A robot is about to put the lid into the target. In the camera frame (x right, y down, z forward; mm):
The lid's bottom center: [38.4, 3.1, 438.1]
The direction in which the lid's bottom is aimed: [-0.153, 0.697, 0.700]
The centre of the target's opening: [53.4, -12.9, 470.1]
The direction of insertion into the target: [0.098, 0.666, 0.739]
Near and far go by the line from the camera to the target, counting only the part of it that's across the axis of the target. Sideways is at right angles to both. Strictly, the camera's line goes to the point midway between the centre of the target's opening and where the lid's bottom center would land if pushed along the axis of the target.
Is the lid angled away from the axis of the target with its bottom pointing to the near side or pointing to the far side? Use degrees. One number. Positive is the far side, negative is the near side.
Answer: -4
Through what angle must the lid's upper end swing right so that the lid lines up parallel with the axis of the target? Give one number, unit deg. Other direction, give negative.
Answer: -14
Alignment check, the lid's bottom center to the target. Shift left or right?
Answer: Right
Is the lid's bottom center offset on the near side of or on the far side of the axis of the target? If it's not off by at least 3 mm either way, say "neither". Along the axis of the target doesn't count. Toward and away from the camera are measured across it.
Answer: Near side
